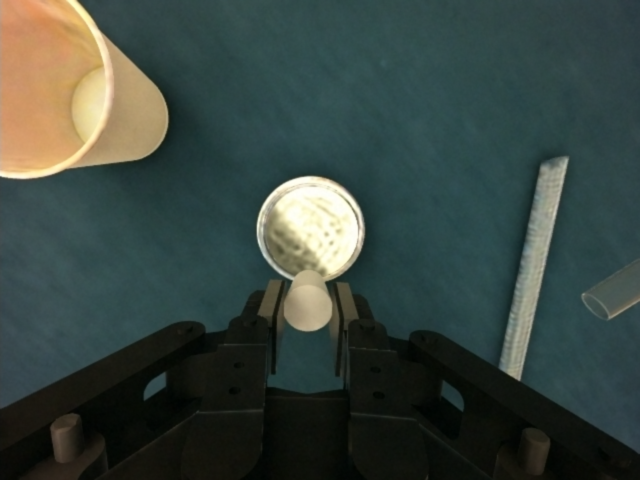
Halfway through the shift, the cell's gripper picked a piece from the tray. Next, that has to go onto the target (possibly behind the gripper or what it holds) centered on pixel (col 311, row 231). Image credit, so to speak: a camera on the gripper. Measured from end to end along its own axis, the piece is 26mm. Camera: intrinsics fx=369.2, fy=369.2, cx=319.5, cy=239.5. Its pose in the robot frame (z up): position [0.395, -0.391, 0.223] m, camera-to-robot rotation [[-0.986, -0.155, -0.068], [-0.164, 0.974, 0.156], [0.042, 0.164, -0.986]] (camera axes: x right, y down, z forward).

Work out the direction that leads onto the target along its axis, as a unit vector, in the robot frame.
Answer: [0.00, 0.00, -1.00]
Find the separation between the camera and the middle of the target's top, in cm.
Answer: 20.5 cm
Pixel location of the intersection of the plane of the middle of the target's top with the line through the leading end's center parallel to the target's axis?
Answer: [307, 268]
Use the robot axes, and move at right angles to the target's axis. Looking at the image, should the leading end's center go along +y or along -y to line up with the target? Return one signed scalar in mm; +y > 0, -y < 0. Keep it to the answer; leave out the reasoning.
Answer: -21
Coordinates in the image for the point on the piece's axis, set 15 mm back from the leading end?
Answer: [308, 297]
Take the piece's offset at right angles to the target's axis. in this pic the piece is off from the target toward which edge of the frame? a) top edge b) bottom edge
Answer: b
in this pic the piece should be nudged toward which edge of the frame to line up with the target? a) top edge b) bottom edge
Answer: a
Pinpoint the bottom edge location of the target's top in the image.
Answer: [311, 278]
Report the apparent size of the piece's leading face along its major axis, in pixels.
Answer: 32
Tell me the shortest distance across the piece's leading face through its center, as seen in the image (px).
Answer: 29
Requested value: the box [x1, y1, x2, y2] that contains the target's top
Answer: [262, 182, 359, 278]
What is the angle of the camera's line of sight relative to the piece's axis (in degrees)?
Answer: 23
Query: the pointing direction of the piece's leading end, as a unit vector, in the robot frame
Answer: [0.00, -0.12, -0.99]
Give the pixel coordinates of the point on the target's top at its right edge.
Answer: [360, 231]
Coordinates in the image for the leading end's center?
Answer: [308, 284]
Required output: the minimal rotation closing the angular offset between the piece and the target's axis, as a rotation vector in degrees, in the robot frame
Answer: [7, 0, 0]
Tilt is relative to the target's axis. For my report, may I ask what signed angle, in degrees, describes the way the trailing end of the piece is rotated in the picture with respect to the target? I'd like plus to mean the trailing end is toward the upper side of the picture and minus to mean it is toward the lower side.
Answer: -7°
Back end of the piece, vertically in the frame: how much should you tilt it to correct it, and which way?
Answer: 7°, up
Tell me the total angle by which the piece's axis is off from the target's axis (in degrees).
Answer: 7
